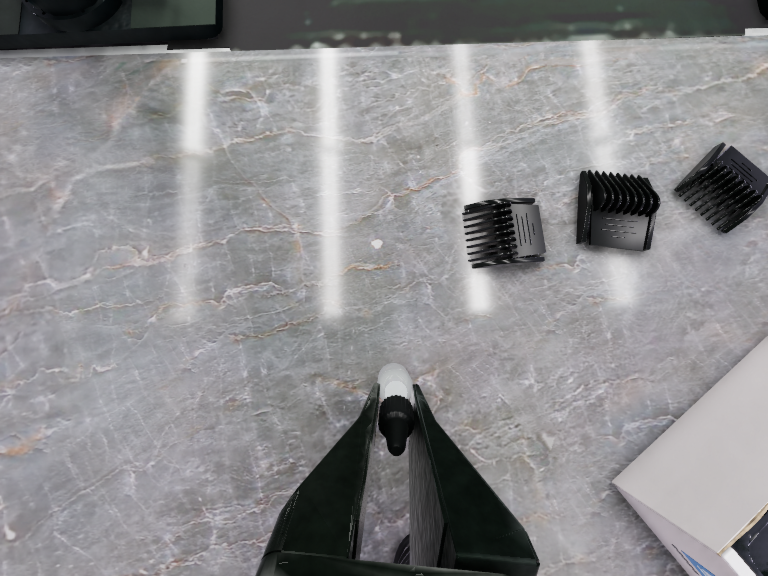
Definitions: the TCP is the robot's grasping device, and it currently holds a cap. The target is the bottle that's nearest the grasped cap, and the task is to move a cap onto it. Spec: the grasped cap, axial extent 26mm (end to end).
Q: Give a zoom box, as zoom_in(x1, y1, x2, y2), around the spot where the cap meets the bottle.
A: zoom_in(340, 350, 450, 460)
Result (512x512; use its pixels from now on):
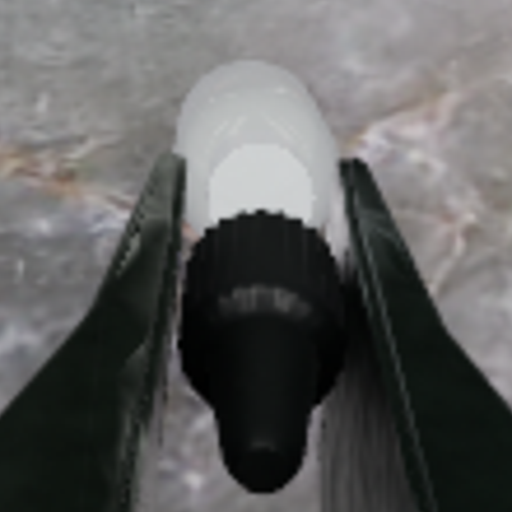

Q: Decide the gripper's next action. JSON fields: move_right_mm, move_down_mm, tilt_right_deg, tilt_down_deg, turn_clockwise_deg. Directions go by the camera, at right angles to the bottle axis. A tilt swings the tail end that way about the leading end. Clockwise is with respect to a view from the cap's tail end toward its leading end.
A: {"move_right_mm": 0.6, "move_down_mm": -4.1, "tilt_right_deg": 2, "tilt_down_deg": -20, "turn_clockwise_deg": 0}

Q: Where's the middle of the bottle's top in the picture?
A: (260, 198)

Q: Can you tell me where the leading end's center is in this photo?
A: (261, 278)

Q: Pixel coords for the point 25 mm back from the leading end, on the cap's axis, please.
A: (263, 466)

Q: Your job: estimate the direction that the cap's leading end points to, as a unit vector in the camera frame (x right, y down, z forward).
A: [0.03, -0.22, 0.98]

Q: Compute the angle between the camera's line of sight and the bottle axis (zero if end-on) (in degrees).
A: 11.8°

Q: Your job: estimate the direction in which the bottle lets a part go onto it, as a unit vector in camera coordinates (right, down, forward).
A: [0.00, 0.13, 0.99]

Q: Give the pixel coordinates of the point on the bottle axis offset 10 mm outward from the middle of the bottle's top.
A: (264, 219)

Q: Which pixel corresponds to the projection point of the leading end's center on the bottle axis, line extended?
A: (267, 234)

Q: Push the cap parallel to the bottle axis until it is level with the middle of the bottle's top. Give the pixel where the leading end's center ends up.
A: (255, 237)
